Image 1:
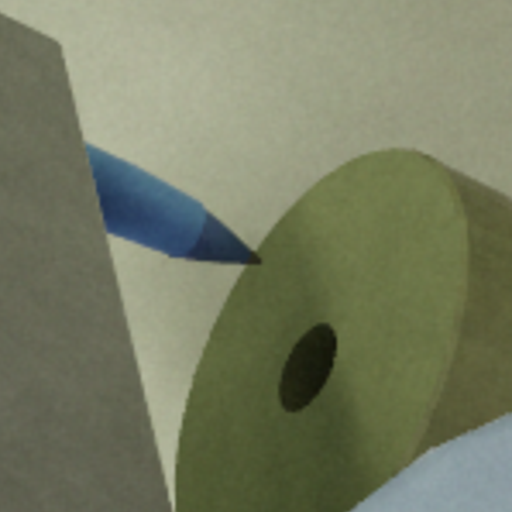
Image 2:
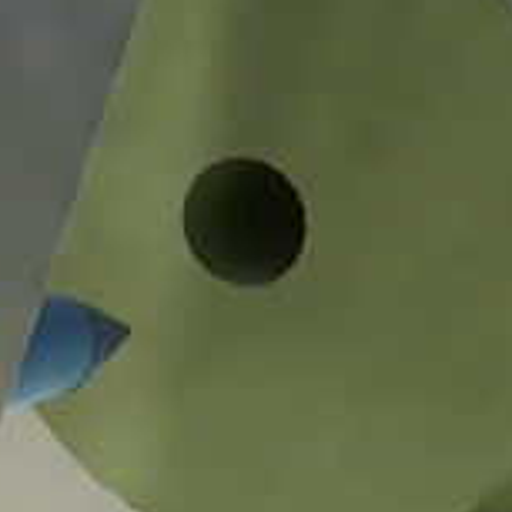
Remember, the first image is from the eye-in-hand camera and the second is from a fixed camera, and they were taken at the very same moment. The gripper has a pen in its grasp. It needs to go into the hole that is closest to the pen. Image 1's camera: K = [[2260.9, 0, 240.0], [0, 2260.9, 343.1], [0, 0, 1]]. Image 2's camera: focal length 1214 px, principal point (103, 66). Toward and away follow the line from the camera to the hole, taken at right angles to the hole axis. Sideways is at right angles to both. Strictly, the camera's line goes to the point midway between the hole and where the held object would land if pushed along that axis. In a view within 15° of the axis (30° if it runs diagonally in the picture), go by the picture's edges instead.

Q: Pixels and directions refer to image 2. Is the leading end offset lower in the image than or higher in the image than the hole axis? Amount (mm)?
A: 4.5 mm lower
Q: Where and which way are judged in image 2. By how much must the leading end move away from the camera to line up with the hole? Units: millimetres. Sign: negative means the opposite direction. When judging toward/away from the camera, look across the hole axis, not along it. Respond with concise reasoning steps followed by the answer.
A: Image 2: leading end at (128, 330), hole at (242, 221)
Image 1: leading end at (260, 262), hole at (307, 367)
Let g be the gap along the axis, d the offset away from image 2's camera, and s the offset downward in image 2
s ≈ 4.5 mm
In image 2 it looks 9.1 mm out along the axis: 0.4 g + 0.92 d - 0.06 s = 9.1
In image 1 it looks 8.2 mm out along the axis: 0.88 g + 0.47 s = 8.2
Solving: g = 6.9 mm, d = 7.2 mm
=> -7.2
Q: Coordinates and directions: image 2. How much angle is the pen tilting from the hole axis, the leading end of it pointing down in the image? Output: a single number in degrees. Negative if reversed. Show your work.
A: Leading end at (128, 330)
10 mm back along its center line: (47, 344)
If it were straight, that would be at (48, 361)
The difference has a component of 16.2 px up in the image
At about 17.43 px/mm, that's 16.2 / 17.43 = 0.9 mm
Its back end leans asin(0.9 / 10) = 5° that way, so its leading end points down in the image
=> +5
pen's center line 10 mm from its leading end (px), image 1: (176, 225)
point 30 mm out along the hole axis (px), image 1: (36, 245)
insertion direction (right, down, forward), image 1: [0.82, 0.37, 0.45]
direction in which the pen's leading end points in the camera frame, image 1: [0.79, 0.32, 0.53]
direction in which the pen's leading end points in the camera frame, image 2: [0.49, 0.11, 0.86]
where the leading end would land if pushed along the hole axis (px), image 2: (173, 313)
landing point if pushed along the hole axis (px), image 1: (318, 289)
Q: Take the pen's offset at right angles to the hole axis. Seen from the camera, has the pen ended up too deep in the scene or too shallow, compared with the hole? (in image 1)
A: Too deep
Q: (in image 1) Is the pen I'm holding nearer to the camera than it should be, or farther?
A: It's farther than it should be.
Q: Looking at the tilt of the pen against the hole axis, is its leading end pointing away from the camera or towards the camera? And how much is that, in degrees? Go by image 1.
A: 5° away
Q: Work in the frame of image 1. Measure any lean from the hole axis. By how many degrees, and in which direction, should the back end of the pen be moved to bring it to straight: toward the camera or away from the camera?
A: 5°, away from the camera
